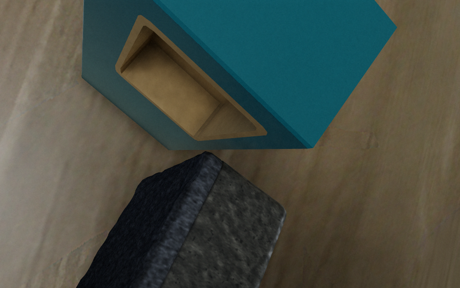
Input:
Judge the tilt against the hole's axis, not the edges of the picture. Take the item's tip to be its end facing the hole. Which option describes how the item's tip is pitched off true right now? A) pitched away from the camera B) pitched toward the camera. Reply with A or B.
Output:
A
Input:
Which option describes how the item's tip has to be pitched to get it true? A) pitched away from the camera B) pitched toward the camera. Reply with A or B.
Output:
B
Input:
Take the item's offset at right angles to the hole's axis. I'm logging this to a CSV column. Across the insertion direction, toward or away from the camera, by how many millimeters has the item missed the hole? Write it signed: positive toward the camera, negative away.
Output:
-13.9
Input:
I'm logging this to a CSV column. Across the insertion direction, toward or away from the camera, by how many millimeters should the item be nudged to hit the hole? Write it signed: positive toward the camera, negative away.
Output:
13.9
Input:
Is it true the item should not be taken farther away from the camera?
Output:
Yes
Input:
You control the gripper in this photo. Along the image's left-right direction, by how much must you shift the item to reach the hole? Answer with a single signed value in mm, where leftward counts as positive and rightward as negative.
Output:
+25.3 mm
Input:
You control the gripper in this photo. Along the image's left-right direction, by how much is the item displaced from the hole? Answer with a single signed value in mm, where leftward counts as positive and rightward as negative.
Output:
-25.3 mm
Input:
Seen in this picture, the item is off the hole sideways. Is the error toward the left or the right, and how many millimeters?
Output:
Toward the right, 25.3 mm
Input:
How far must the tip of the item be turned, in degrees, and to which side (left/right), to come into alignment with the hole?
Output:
8 degrees, right
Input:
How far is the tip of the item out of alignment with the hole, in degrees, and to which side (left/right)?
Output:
8 degrees, left
